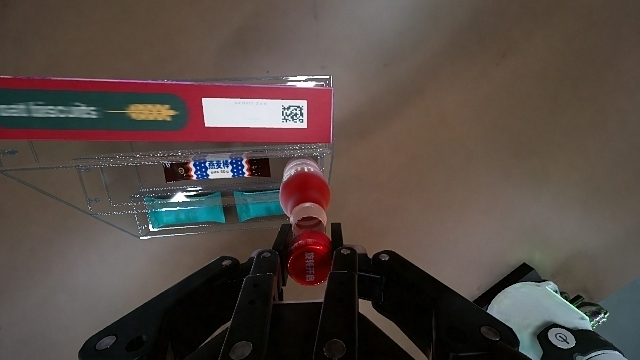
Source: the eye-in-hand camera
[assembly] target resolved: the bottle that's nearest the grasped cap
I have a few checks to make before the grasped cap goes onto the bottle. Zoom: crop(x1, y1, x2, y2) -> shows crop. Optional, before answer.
crop(260, 190, 360, 290)
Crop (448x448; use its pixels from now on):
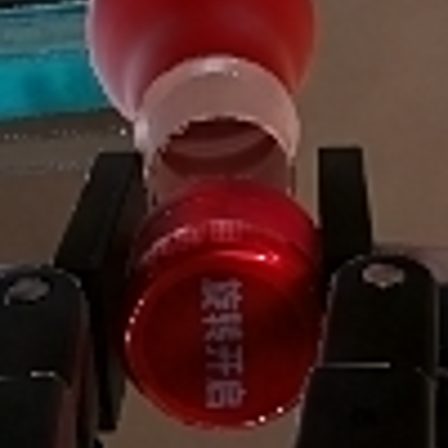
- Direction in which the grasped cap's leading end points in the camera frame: [0.00, -0.21, 0.98]
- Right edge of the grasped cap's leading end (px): (327, 257)
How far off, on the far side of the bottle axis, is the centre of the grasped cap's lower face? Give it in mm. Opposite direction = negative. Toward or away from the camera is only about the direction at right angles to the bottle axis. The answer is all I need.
4
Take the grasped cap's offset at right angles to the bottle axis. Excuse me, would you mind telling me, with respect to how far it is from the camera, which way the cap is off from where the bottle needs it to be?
Too far from the camera
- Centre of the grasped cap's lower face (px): (229, 266)
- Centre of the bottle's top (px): (222, 181)
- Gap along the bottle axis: 18 mm
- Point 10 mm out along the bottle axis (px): (226, 212)
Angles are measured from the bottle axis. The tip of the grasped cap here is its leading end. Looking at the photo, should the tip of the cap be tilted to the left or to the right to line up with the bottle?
To the left.
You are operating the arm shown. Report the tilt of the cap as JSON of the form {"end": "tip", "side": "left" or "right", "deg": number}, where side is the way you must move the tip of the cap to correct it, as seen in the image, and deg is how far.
{"end": "tip", "side": "left", "deg": 5}
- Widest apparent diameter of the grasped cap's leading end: 197 px
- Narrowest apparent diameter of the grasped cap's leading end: 179 px
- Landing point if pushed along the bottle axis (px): (222, 205)
